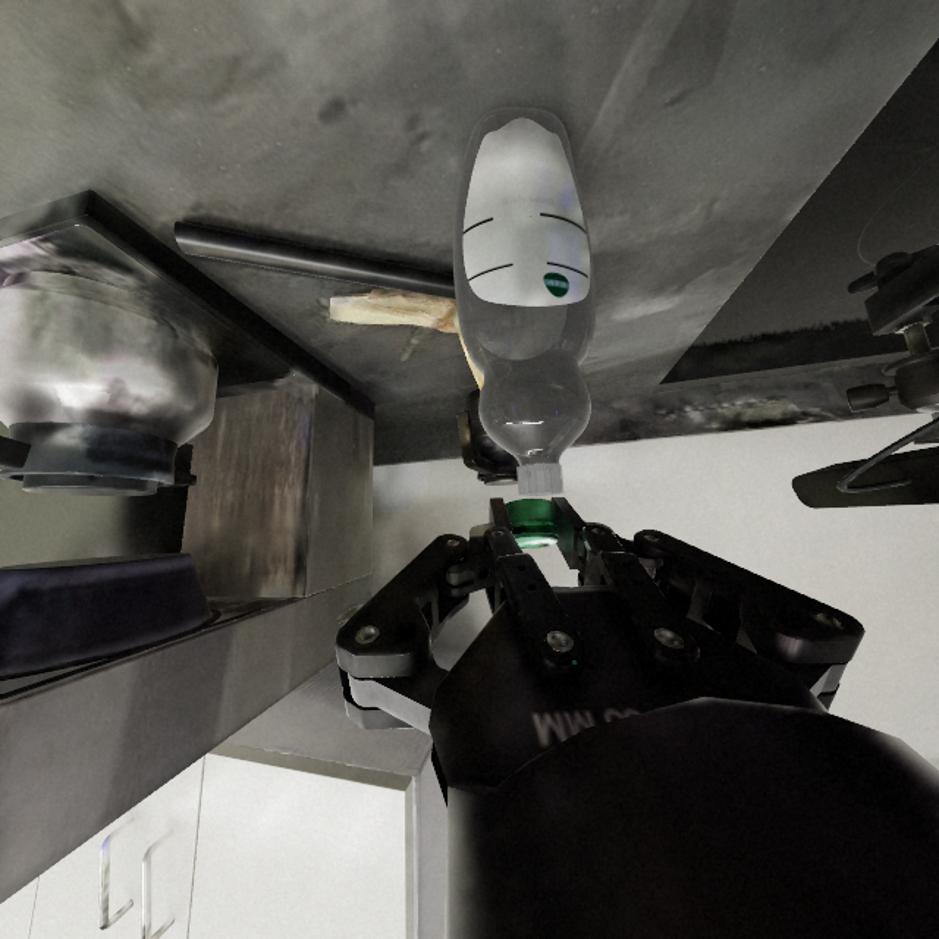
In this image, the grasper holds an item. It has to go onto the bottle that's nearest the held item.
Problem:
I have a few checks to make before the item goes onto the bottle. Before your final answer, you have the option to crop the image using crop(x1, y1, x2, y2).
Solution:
crop(460, 430, 610, 580)
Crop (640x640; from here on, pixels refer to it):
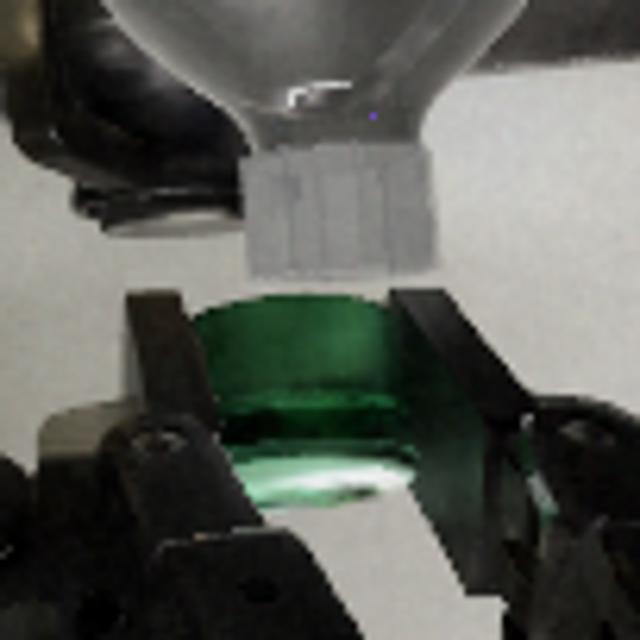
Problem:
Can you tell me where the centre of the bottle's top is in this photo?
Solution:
(345, 277)
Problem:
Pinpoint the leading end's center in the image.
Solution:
(280, 333)
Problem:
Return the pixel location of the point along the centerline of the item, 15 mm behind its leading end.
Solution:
(294, 447)
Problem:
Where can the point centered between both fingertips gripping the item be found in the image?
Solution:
(278, 359)
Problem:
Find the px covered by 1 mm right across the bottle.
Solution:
7.9
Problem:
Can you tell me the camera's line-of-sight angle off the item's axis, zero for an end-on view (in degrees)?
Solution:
71°
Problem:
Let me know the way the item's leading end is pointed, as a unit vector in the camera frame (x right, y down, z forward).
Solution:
[-0.03, -0.89, 0.45]
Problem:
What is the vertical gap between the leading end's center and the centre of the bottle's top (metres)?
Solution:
0.007 m
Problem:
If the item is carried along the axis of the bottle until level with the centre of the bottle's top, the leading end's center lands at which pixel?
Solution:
(276, 281)
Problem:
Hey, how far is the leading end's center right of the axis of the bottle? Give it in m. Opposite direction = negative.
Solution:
-0.009
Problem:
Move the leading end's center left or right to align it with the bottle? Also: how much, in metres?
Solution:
Right, 0.009 m
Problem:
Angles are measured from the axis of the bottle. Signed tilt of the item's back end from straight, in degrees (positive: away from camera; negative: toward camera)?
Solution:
-17°
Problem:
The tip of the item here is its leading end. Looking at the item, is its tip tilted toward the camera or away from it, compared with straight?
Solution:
away
